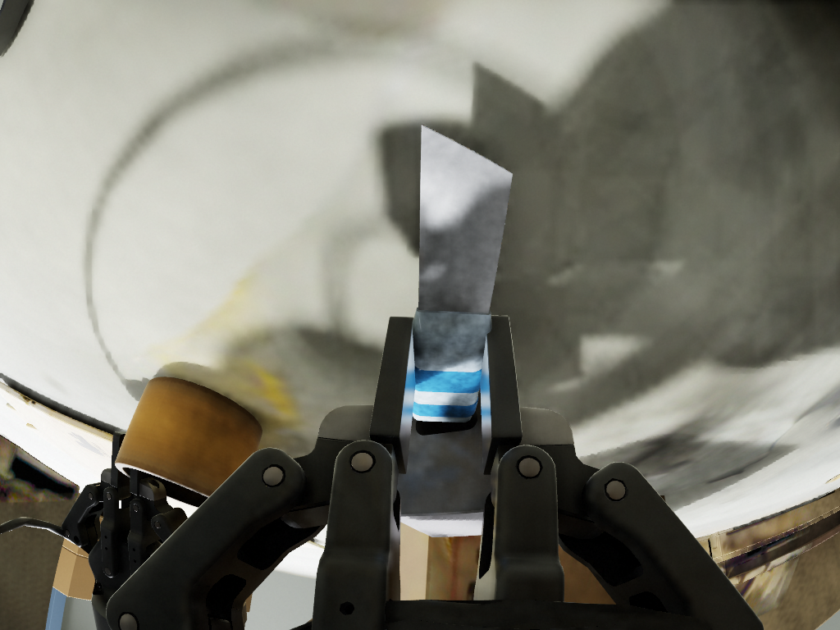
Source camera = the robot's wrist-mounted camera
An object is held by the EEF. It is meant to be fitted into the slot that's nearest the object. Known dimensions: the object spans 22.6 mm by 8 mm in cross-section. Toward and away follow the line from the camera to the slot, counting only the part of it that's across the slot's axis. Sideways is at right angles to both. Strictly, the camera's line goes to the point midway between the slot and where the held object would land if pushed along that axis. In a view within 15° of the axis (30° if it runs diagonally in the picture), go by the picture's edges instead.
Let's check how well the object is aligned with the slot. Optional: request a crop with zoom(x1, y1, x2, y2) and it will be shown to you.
zoom(230, 200, 560, 530)
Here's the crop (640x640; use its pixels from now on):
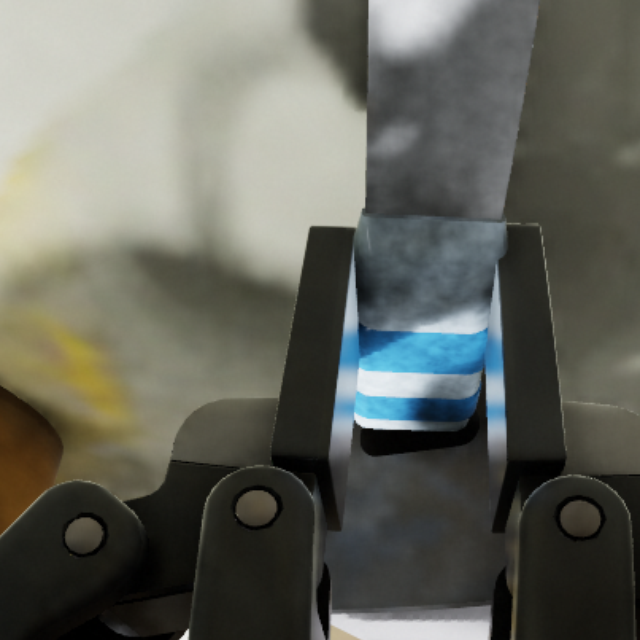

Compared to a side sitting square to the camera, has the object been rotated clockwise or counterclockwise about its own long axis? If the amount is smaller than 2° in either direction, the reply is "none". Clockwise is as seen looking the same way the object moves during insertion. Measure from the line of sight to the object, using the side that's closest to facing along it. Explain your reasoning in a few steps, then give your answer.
Across its leading end, its midline runs from (357, 418) to (463, 421)
Square to the camera, that would run from (358, 413) to (463, 426)
So it's rolled about 5° counterclockwise
So: counterclockwise

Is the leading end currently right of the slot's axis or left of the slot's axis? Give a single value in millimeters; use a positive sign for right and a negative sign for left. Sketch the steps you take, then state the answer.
Leading end at (410, 420), slot at (418, 430)
Gap along the axis ≈ 3.7 mm
Pushed straight in, it lands at (416, 428)
Its miss has a component of 0.8 px left
Scale that way ≈ 5.28 px/mm
Offset = 0.8 / 5.28 = 0.2 mm
So: -0.2

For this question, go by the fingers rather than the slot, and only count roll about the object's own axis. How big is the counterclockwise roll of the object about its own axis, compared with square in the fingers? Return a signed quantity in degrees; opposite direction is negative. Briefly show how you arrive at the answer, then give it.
Across its leading end, its midline runs from (357, 418) to (463, 421)
Square in the fingers, that would run from (357, 417) to (463, 422)
So it's rolled about 1° counterclockwise
So: +1

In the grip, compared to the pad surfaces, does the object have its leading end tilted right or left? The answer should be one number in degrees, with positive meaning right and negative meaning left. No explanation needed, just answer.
-3

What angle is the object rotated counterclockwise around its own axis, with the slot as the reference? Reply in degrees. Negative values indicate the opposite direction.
0

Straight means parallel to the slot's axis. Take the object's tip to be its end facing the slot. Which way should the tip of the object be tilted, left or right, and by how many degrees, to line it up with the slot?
Right, 19 degrees
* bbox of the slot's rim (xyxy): [360, 403, 479, 455]
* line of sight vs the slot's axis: 31°
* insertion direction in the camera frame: [0.35, 0.64, 0.69]
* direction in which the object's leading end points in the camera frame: [-0.01, 0.71, 0.71]
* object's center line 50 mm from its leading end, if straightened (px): (298, 255)
